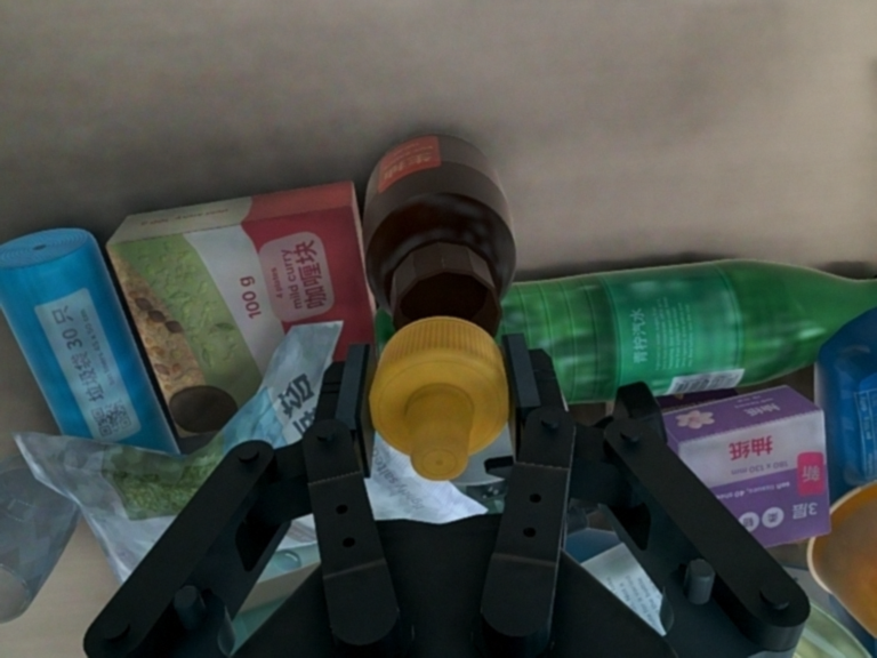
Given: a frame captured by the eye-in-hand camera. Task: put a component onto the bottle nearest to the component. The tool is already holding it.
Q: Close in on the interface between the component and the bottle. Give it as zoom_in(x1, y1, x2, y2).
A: zoom_in(310, 240, 570, 500)
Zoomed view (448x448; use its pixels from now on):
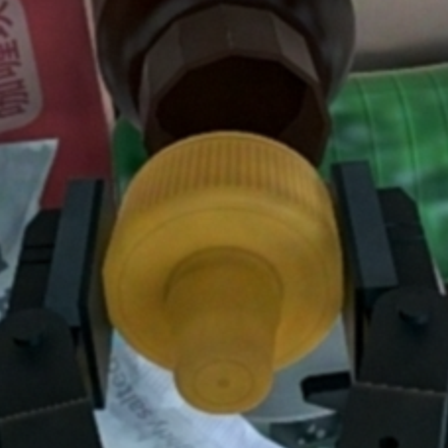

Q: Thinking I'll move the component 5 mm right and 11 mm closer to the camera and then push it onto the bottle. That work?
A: No. Swing the component's tail end 4.5° right, pivoting on its leading end. Then make that move, and push it straight on.

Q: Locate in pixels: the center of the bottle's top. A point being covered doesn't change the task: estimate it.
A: x=238, y=133

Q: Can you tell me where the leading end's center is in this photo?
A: x=226, y=219

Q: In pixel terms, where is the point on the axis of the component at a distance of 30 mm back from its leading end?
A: x=230, y=327

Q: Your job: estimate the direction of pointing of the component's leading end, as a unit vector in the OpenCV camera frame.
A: [-0.02, -0.53, 0.85]

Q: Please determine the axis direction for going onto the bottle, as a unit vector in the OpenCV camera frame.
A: [-0.09, -0.52, 0.85]

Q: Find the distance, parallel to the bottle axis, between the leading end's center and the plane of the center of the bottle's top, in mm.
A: 11 mm

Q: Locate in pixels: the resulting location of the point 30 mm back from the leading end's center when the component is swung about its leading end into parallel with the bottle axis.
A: x=244, y=325

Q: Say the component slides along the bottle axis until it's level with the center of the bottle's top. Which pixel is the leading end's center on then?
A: x=221, y=187
